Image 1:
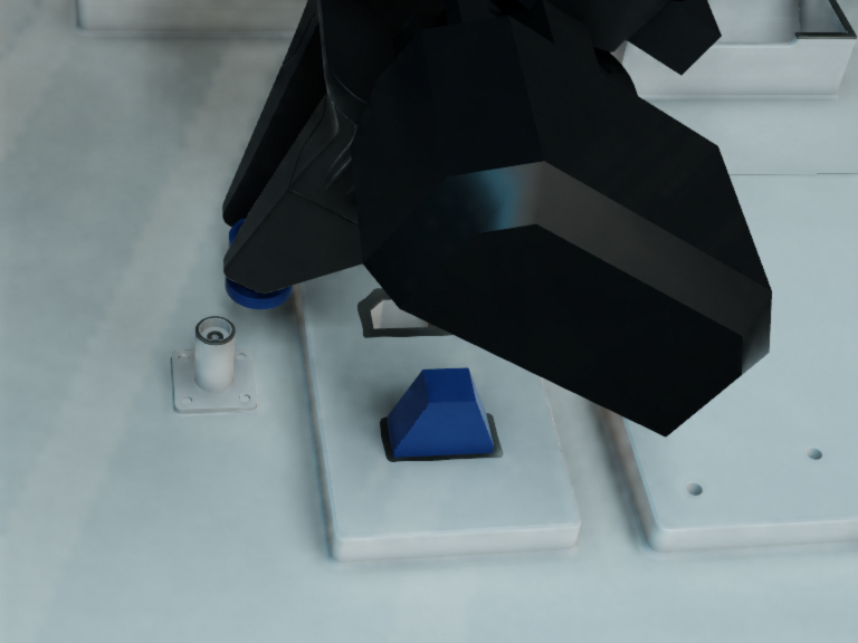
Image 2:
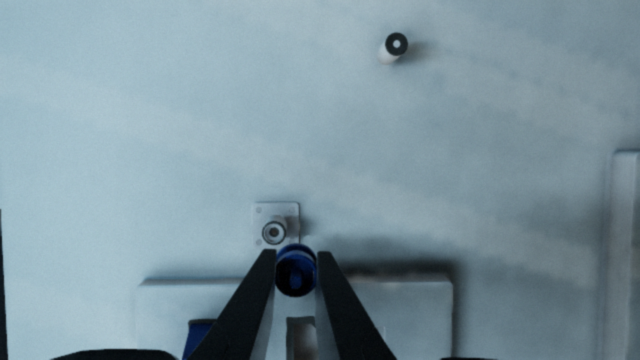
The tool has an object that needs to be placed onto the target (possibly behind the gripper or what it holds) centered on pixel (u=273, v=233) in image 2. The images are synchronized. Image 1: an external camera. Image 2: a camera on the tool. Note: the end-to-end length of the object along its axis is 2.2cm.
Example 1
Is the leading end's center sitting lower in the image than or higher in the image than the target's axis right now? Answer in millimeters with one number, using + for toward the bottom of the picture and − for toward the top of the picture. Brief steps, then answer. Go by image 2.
Leading end at (295, 263), target at (273, 233)
Gap along the axis ≈ 4.8 mm
Pushed straight on, it lands at (295, 260)
Its miss has a component of 27.3 px toward the bottom of the picture
Scale that way ≈ 2.85 px/mm
Offset = 27.3 / 2.85 = 9.6 mm
So: 9.6
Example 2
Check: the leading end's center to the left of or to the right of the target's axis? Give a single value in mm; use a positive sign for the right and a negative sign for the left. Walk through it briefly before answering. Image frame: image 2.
Leading end at (295, 263), target at (273, 233)
Gap along the axis ≈ 4.8 mm
Pushed straight on, it lands at (295, 260)
Its miss has a component of 21.6 px to the right
Scale that way ≈ 2.9 px/mm
Offset = 21.6 / 2.9 = 7.4 mm
So: 7.4
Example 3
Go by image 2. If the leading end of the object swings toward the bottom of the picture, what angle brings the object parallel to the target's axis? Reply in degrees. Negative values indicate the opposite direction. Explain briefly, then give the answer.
Leading end at (295, 263)
20 mm back along its center line: (295, 281)
If it were straight, that would be at (295, 281)
The difference has a component of 0.2 px toward the top of the picture
At about 3.34 px/mm, that's 0.2 / 3.34 = 0.1 mm
Its tail end leans asin(0.1 / 20) = 0° that way
So: 0
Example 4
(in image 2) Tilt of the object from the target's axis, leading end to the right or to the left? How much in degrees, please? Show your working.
Leading end at (295, 263)
20 mm back along its center line: (295, 281)
If it were straight, that would be at (295, 281)
The difference has a component of 0.3 px to the right
At about 3.41 px/mm, that's 0.3 / 3.41 = 0.1 mm
Its tail end leans asin(0.1 / 20) = 0° that way
So: 0°
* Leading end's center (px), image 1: (258, 287)
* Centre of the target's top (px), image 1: (215, 329)
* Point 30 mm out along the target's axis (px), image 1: (218, 222)
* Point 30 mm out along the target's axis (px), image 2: (268, 253)
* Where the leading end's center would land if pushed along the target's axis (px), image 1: (258, 303)
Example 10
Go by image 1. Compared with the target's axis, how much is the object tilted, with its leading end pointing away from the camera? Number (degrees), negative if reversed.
0
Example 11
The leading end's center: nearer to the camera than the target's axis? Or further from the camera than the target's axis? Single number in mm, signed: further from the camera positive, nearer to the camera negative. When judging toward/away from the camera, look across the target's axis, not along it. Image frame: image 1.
8.4
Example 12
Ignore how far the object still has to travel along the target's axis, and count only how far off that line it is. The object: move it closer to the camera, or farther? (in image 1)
Closer
